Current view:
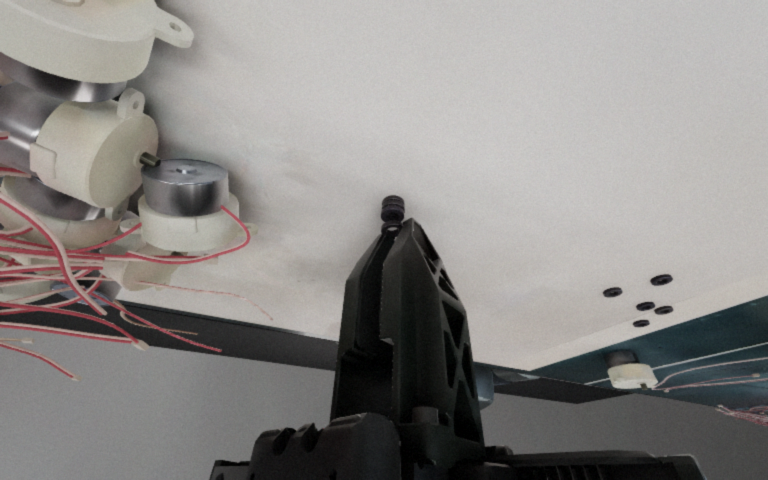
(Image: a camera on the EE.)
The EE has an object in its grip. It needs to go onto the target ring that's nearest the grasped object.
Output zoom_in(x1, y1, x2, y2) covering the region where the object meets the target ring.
zoom_in(370, 160, 470, 260)
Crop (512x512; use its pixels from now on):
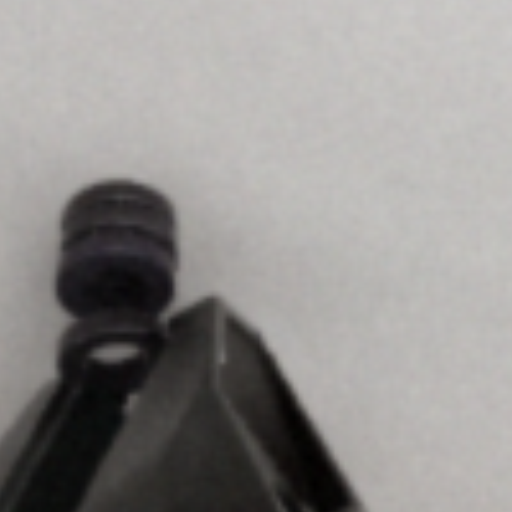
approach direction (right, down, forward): [0.03, -0.79, 0.61]
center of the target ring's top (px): (114, 291)

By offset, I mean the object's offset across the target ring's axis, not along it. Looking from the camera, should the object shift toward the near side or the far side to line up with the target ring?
Near side
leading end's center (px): (114, 343)
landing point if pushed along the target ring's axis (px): (114, 329)
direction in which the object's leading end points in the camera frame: [-0.08, -0.83, 0.55]

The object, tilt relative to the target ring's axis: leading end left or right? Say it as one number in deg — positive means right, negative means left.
-6
